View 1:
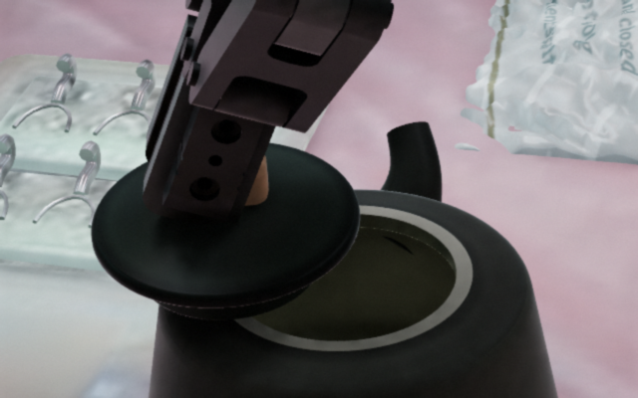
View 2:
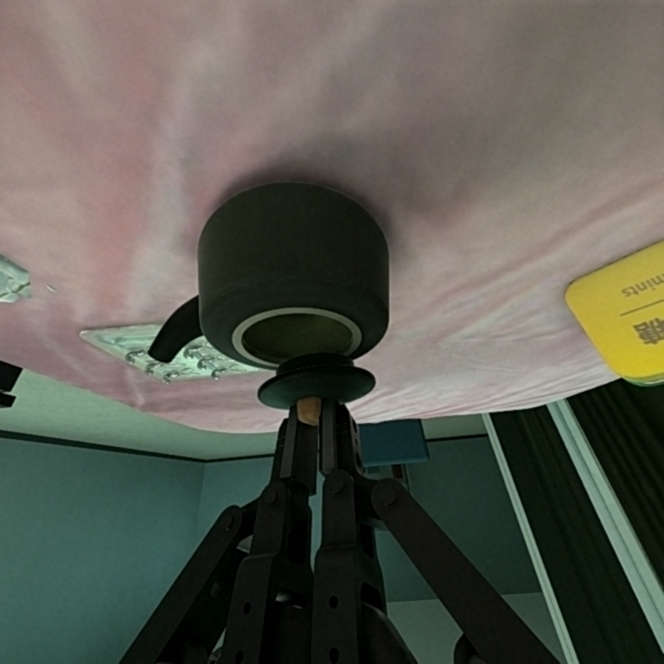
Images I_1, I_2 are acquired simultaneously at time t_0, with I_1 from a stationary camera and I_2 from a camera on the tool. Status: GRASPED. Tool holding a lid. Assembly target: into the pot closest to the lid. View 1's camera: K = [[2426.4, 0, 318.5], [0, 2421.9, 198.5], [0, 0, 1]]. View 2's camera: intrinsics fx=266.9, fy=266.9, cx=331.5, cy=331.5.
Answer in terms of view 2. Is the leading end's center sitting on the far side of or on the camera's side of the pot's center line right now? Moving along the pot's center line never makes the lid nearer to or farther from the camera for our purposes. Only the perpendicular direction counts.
Far side

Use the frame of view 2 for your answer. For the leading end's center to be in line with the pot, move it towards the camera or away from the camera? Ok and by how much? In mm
Towards, 25 mm

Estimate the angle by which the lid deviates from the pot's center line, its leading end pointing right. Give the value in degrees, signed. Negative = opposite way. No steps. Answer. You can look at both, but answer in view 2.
-3

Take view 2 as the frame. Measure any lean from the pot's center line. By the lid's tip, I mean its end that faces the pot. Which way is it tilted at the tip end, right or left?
left

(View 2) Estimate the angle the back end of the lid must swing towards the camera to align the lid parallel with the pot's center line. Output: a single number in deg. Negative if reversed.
-1
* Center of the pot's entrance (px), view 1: (344,274)
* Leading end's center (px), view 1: (229,262)
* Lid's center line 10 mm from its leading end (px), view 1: (226,227)
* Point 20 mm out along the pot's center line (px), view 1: (340,200)
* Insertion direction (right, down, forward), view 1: [0.05, 0.84, 0.54]
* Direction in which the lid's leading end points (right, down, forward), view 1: [0.06, 0.81, 0.58]
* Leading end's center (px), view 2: (315,369)
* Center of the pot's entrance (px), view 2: (298,344)
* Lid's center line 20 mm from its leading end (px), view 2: (319,406)
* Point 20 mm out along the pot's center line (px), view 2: (299,386)
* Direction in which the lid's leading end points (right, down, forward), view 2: [-0.13, -0.86, 0.50]
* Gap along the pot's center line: 3 mm
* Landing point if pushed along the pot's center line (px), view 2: (315,364)
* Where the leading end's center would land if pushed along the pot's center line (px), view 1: (230,273)
